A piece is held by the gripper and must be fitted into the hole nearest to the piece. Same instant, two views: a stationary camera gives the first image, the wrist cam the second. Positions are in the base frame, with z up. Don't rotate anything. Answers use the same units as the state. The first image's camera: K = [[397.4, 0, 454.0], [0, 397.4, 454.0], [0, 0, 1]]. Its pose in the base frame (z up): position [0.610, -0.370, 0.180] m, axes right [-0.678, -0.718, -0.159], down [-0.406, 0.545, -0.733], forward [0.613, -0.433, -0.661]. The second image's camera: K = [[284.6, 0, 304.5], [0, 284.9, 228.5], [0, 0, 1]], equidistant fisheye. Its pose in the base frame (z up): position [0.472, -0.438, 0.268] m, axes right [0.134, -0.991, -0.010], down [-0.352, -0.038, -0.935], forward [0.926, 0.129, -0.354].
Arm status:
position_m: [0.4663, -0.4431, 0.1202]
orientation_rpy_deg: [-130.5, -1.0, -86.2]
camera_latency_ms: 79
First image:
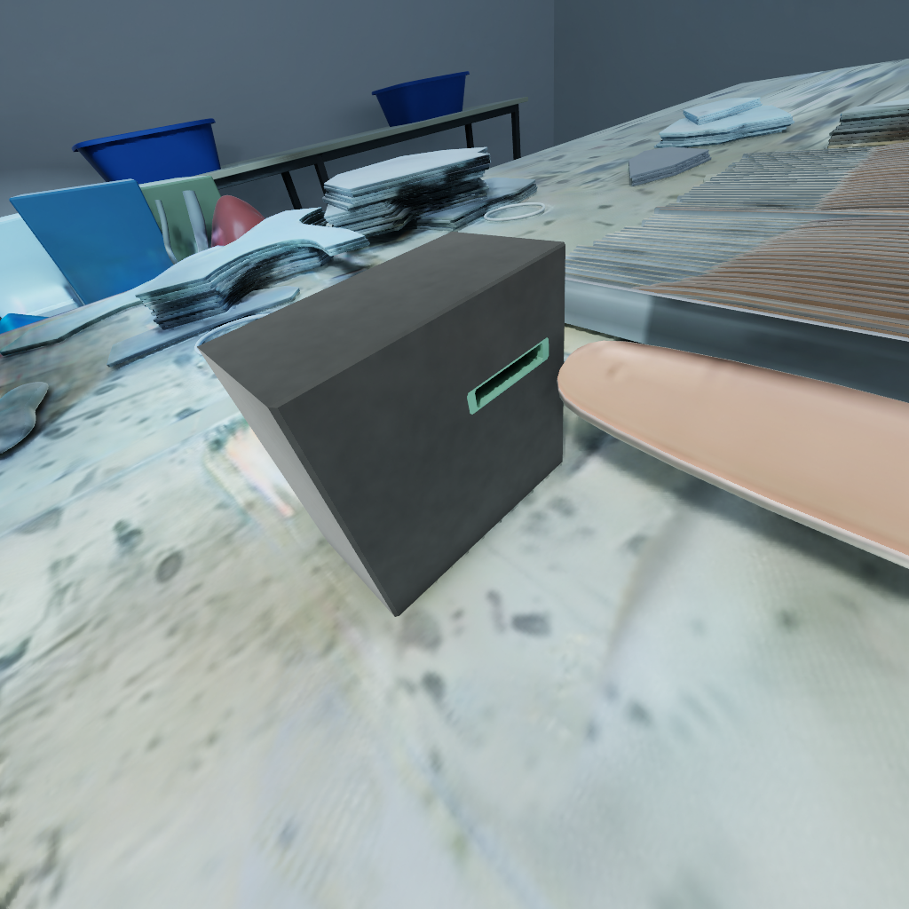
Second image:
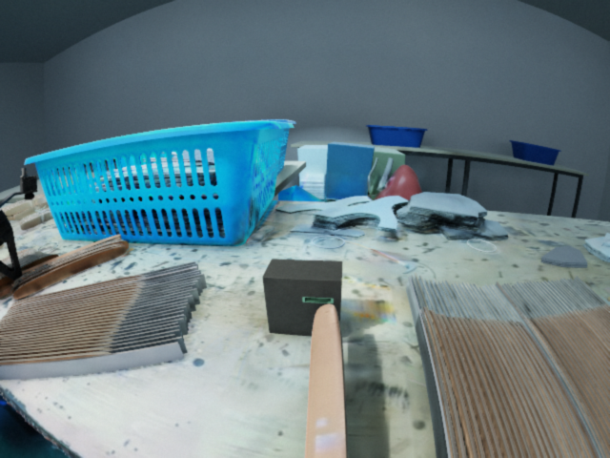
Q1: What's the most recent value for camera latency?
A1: 79 ms
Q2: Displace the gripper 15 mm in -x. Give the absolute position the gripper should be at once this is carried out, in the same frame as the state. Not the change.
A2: [0.4513, -0.4431, 0.1202]
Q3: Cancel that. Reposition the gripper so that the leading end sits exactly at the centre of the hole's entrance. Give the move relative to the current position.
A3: [0.0081, 0.0069, -0.0006]
